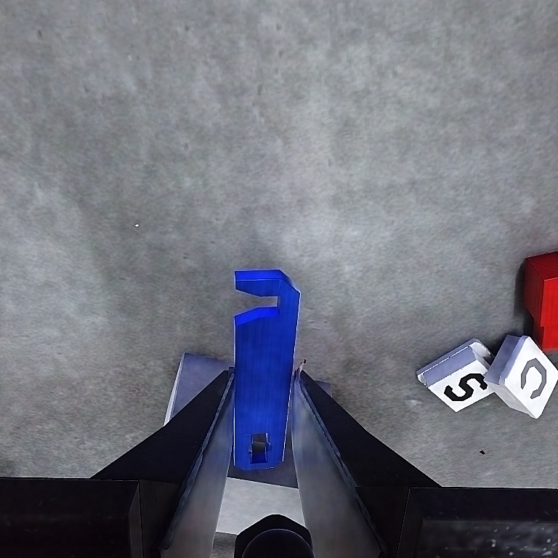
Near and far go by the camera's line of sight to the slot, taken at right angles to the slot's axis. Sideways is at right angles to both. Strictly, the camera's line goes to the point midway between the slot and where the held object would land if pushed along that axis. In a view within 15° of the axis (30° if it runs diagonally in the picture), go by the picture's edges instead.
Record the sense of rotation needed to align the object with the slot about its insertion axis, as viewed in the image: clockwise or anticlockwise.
clockwise
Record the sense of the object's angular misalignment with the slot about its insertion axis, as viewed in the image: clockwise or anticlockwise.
anticlockwise
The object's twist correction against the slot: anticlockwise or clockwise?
The twist correction is clockwise.
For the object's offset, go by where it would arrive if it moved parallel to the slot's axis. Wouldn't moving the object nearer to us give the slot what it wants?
No
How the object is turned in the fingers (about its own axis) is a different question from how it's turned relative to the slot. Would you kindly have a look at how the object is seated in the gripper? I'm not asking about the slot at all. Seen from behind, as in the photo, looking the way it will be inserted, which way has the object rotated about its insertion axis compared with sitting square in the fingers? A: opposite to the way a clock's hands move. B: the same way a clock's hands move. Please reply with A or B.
A
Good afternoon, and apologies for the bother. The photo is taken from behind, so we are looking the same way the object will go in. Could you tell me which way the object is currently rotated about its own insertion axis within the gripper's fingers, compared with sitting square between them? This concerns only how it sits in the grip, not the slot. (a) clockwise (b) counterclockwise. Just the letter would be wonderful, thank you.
b
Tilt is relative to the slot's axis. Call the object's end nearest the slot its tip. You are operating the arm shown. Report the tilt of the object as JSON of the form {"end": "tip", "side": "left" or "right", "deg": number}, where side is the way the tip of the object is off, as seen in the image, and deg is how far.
{"end": "tip", "side": "right", "deg": 13.9}
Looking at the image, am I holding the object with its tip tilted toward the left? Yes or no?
No
